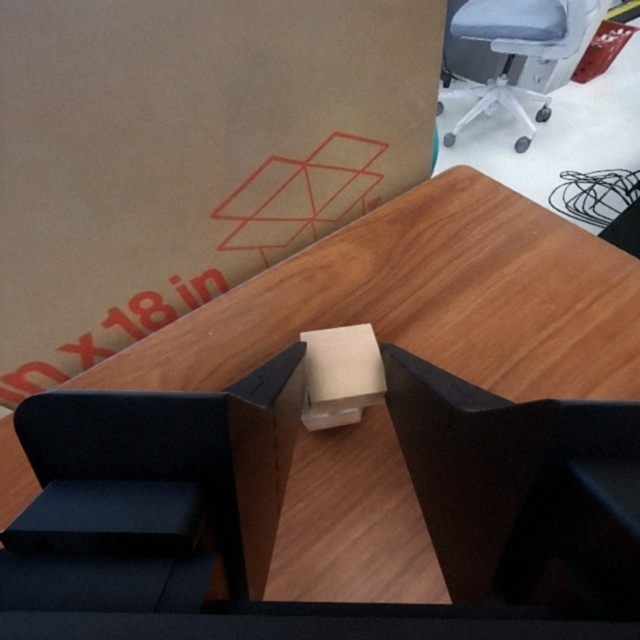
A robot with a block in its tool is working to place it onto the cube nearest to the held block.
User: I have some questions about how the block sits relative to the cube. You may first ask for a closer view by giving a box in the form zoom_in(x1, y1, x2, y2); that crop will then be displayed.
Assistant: zoom_in(240, 260, 430, 450)
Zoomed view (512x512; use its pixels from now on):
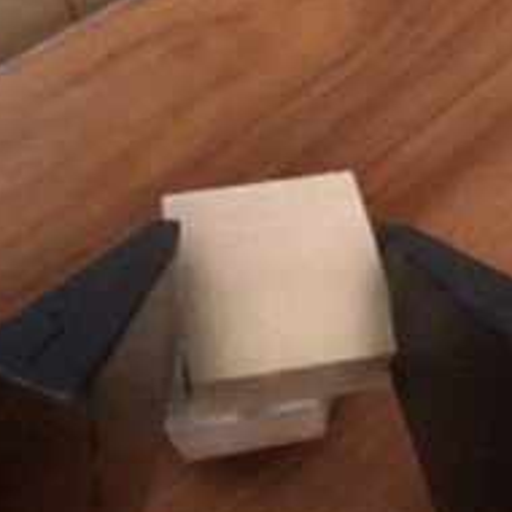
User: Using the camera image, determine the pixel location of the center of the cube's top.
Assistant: (234, 336)
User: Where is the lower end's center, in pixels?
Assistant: (269, 312)
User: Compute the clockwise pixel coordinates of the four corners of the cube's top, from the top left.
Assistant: (146, 273), (297, 248), (332, 406), (163, 434)
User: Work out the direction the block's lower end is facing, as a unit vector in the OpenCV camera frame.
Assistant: [-0.02, 0.55, 0.83]
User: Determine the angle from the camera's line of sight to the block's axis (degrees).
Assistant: 23.0
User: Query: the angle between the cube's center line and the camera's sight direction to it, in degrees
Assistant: 17.3
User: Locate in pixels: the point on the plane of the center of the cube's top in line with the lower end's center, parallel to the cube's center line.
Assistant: (270, 348)
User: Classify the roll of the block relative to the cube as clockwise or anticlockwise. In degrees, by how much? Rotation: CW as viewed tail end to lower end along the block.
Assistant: 1.1 degrees anticlockwise
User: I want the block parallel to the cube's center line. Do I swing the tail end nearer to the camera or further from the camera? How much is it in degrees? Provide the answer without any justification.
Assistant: 3.3 degrees nearer
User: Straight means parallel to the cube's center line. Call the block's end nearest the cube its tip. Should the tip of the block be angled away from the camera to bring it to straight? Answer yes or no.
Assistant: yes
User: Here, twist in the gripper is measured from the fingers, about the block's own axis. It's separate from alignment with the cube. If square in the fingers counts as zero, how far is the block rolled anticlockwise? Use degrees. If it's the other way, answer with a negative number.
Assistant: +10.4
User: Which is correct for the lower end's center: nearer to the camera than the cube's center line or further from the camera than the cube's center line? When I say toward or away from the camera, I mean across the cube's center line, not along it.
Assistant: nearer
